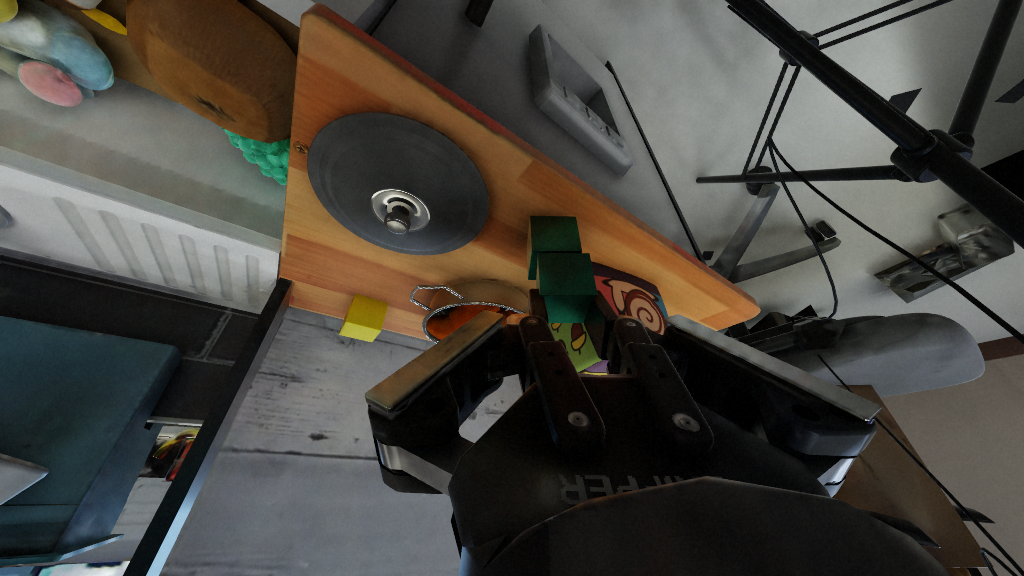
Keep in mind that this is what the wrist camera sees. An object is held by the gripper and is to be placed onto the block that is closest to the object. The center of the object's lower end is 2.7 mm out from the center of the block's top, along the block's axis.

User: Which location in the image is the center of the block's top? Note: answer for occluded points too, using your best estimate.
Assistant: (553, 266)
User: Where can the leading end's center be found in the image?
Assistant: (560, 269)
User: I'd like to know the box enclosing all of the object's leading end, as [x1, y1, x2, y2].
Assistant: [535, 252, 589, 283]
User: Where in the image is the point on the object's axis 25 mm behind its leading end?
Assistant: (564, 303)
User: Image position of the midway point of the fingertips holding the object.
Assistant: (563, 303)
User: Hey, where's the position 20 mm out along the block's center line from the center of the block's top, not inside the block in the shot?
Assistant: (556, 294)
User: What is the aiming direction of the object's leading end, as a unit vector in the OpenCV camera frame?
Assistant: [0.01, -0.80, 0.60]
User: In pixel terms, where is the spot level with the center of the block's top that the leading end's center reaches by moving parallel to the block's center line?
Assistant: (560, 265)
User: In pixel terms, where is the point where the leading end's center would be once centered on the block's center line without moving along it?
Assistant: (553, 270)
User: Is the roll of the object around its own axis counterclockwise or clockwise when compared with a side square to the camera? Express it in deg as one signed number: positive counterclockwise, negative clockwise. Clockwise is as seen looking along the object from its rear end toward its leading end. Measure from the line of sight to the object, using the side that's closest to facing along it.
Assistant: -11
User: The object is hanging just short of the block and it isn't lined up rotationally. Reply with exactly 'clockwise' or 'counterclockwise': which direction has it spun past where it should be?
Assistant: counterclockwise
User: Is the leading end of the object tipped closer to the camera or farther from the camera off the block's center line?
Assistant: farther
